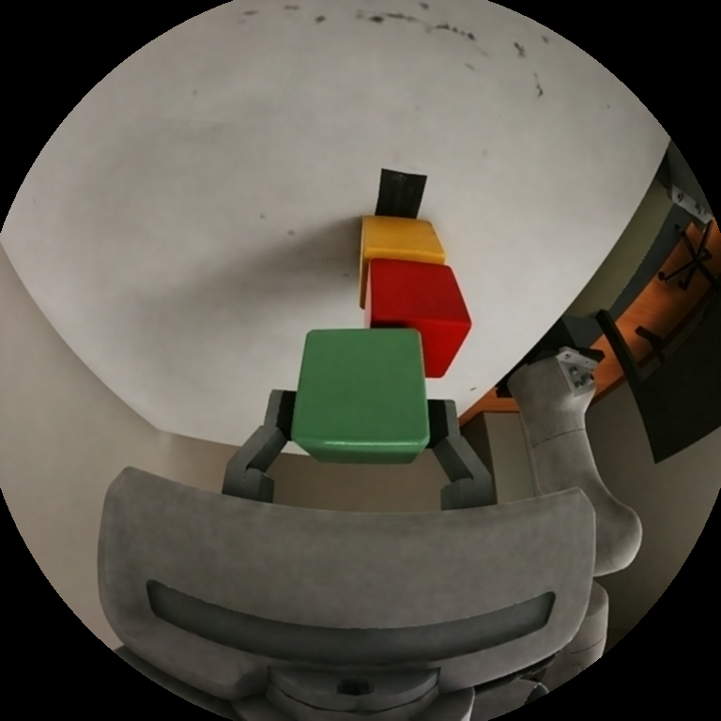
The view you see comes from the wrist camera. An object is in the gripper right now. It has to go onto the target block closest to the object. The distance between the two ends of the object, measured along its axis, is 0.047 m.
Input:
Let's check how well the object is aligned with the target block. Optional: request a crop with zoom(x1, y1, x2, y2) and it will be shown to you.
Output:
zoom(250, 200, 560, 510)
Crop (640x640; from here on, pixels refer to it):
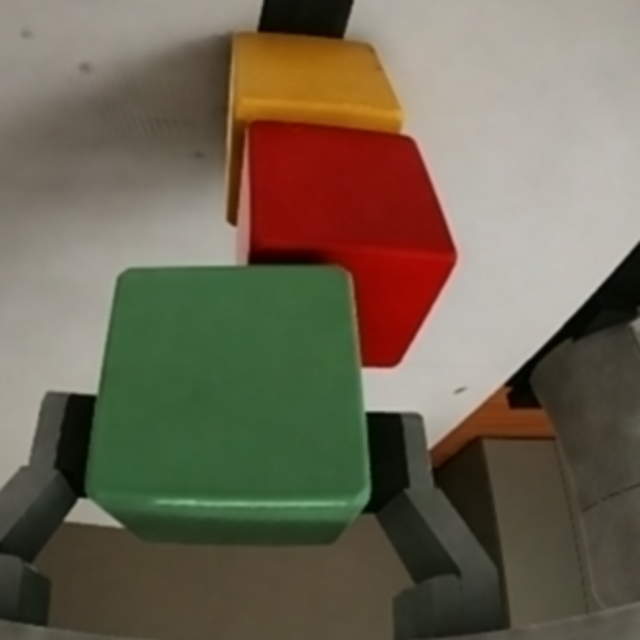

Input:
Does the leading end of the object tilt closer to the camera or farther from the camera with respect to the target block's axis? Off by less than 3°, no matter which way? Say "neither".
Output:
Closer

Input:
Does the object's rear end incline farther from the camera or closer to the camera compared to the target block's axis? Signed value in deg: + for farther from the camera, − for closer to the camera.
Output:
4.0

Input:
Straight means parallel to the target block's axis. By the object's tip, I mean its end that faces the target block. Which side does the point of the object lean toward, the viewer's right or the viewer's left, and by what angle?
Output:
The viewer's right, 1.5°

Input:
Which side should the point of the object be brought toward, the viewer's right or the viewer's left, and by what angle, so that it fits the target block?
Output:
The viewer's left, 1.5°

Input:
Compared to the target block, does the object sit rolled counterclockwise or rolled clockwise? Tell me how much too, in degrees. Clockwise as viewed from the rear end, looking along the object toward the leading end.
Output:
6.4° counterclockwise

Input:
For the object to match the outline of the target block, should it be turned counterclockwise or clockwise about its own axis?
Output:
Clockwise

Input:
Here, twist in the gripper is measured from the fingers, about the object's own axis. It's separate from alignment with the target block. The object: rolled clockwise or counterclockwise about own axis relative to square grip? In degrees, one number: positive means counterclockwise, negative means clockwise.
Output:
6.6

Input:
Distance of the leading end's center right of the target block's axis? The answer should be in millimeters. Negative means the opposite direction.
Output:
-23.8

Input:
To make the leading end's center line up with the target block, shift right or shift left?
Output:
Right

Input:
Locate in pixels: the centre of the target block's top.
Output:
[338, 317]

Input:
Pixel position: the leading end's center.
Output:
[237, 324]

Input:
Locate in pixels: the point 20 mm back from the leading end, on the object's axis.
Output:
[235, 403]

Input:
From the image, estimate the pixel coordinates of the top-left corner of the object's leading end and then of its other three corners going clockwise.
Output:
[116, 264], [351, 261], [327, 370], [155, 370]

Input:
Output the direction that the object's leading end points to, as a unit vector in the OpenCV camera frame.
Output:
[0.03, -0.86, 0.51]

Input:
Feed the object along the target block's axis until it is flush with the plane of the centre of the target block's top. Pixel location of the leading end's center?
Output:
[237, 316]

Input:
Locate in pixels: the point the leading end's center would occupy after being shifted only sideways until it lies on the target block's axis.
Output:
[339, 325]

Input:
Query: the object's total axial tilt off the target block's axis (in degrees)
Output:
4.2
